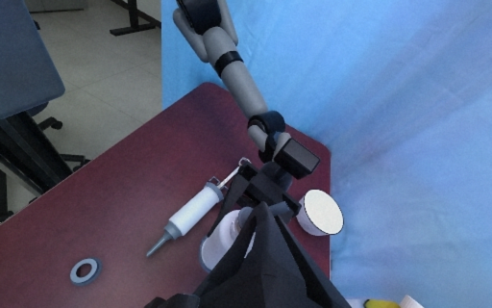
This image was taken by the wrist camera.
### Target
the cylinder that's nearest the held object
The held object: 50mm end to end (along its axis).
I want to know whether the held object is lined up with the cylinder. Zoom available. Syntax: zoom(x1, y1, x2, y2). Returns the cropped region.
zoom(200, 170, 310, 280)
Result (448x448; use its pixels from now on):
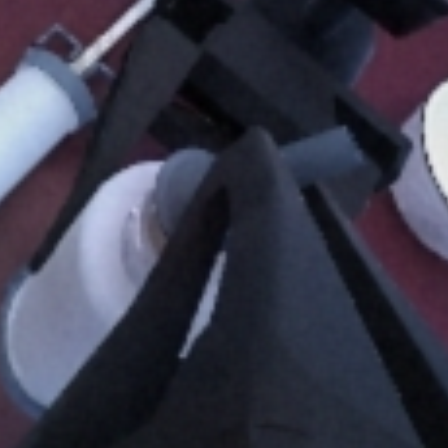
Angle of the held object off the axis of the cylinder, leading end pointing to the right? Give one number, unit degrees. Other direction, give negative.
-14
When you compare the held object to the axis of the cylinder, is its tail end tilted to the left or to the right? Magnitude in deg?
Right, 14°
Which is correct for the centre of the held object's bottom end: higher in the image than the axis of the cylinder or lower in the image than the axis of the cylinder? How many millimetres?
Higher, 3.0 mm
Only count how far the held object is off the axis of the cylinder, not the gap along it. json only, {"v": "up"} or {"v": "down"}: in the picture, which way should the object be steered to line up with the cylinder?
{"v": "down"}
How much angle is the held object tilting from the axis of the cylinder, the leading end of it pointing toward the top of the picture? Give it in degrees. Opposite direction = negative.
+4
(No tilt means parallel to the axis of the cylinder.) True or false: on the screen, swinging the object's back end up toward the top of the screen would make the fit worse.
False
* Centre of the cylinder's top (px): x=188, y=230
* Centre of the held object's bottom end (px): x=197, y=202
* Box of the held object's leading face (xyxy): [153, 149, 238, 259]
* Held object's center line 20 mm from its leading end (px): x=254, y=181
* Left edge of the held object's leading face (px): x=153, y=193
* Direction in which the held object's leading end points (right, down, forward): [-0.56, 0.47, 0.68]
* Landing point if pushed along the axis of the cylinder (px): x=181, y=216
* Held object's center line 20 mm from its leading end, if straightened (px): x=233, y=170
